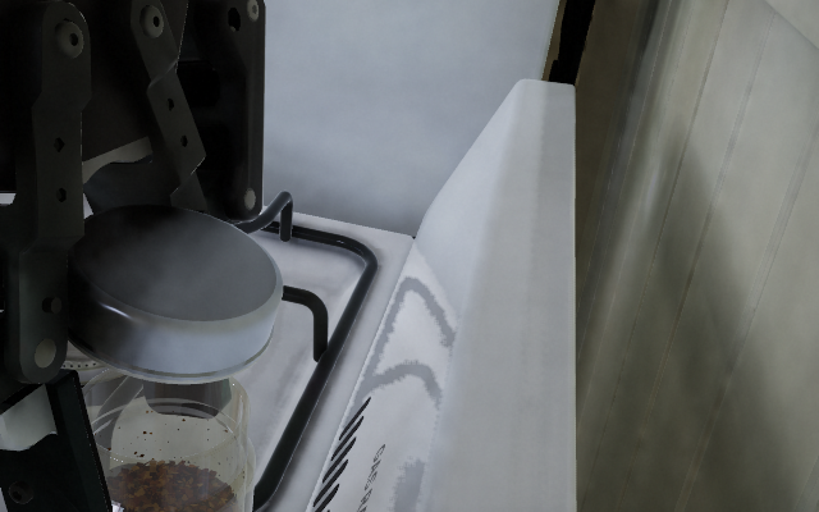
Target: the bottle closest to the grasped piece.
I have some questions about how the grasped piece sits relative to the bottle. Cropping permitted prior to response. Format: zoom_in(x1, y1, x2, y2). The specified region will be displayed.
zoom_in(0, 202, 310, 512)
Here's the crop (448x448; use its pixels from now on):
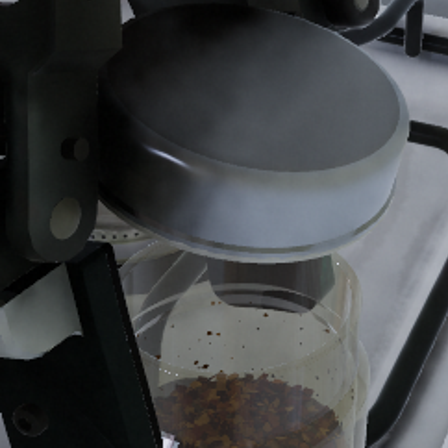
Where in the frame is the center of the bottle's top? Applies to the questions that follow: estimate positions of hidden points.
(236, 294)
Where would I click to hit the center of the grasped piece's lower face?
(239, 159)
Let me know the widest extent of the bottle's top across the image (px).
262
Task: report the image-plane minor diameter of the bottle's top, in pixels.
157
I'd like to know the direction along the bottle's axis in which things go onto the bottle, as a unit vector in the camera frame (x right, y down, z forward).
[-0.14, 0.88, 0.45]
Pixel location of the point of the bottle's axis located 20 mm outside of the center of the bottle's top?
(238, 186)
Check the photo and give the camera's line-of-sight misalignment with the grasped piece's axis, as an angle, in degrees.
54
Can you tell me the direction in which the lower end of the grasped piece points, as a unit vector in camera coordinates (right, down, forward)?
[-0.33, 0.82, 0.47]
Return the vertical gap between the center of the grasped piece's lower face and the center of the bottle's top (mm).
25
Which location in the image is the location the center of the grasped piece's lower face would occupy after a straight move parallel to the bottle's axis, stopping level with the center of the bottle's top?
(237, 294)
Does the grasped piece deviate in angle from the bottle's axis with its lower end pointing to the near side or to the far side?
Far side
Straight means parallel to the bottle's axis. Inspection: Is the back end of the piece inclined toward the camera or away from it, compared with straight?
The back end is inclined 5° toward the camera.
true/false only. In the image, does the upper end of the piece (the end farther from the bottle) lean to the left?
false
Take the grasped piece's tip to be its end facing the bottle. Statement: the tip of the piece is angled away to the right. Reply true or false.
false
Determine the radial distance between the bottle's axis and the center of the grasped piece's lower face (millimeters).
0
